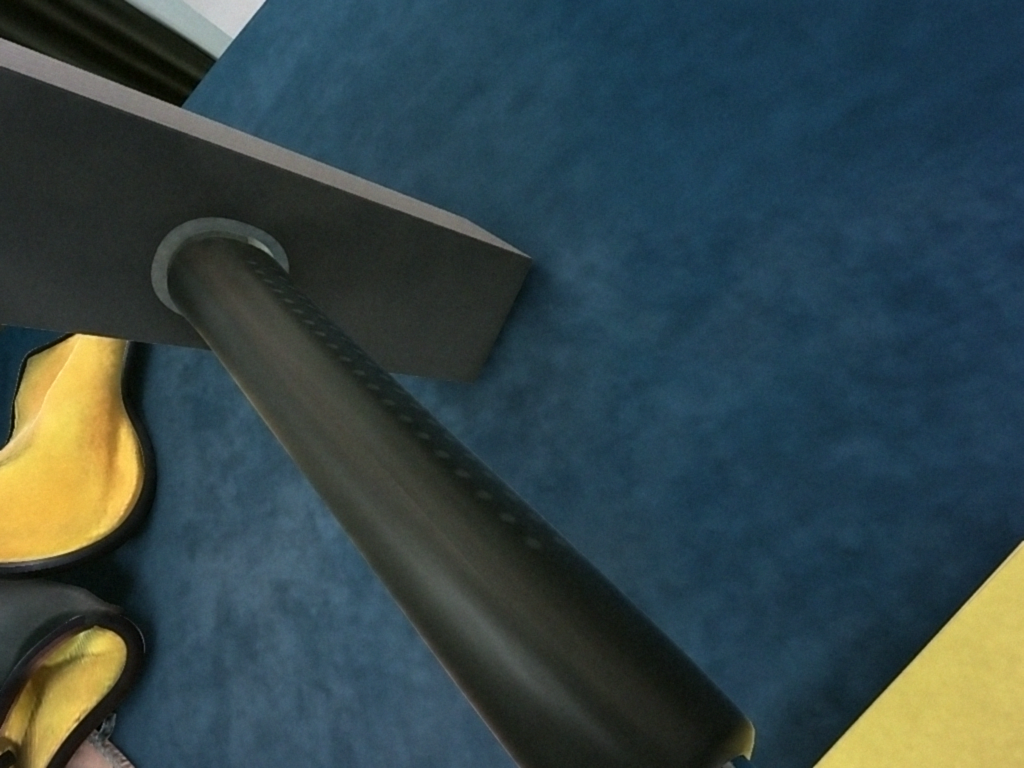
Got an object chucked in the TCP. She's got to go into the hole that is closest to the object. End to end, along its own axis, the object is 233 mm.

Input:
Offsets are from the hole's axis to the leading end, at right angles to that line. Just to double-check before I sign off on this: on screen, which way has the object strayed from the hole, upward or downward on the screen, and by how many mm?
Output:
Upward, 3 mm

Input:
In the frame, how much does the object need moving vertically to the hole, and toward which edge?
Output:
3 mm, toward the bottom edge

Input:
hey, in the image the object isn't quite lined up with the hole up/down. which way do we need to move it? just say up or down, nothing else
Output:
down

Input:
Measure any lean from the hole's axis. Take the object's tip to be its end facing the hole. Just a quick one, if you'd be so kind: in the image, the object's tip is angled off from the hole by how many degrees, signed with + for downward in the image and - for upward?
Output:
+3°

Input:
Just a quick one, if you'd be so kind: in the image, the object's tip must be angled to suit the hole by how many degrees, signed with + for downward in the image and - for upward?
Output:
-3°

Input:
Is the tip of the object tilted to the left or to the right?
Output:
The tip is tilted to the right.

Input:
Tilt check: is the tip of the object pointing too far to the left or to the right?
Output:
right

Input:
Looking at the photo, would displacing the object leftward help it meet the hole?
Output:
No
